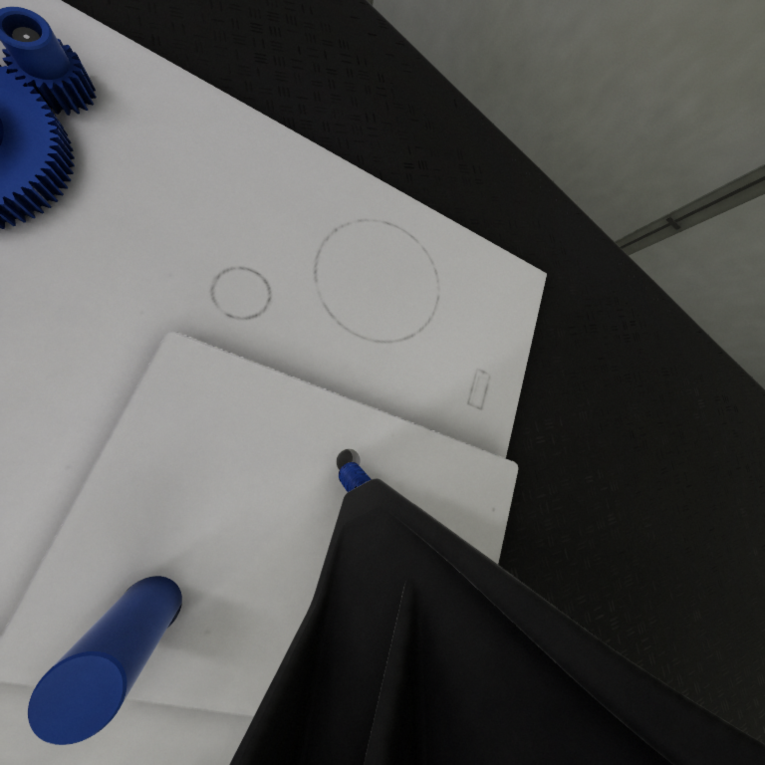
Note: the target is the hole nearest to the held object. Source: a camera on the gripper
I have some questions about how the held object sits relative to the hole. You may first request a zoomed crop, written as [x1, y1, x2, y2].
[290, 420, 390, 520]
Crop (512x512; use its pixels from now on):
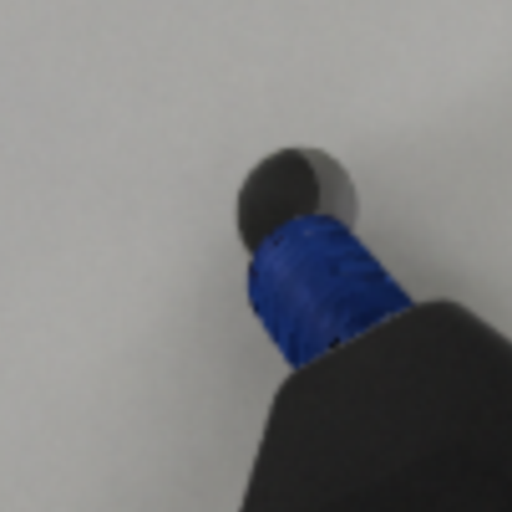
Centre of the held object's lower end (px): x=303, y=270
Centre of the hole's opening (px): x=298, y=209
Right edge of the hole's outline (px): x=357, y=208
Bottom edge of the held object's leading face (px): x=296, y=329
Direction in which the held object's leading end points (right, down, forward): [-0.40, -0.14, 0.91]
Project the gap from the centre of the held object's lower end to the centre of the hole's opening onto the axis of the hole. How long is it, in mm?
Hard to tell when looking along the axis: about 4 to 18 mm. A look from the side would settle it.
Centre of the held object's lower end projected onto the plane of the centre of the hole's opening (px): x=272, y=252
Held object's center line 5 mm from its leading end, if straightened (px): x=318, y=279
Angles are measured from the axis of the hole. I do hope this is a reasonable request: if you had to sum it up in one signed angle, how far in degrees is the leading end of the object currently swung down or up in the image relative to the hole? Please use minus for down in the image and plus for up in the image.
+17°
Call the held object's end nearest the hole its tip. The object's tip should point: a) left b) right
b
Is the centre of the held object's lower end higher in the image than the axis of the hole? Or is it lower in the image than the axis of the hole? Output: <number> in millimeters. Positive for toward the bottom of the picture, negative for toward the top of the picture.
3
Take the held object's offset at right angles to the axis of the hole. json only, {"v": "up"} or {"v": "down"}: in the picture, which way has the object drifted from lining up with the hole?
{"v": "down"}
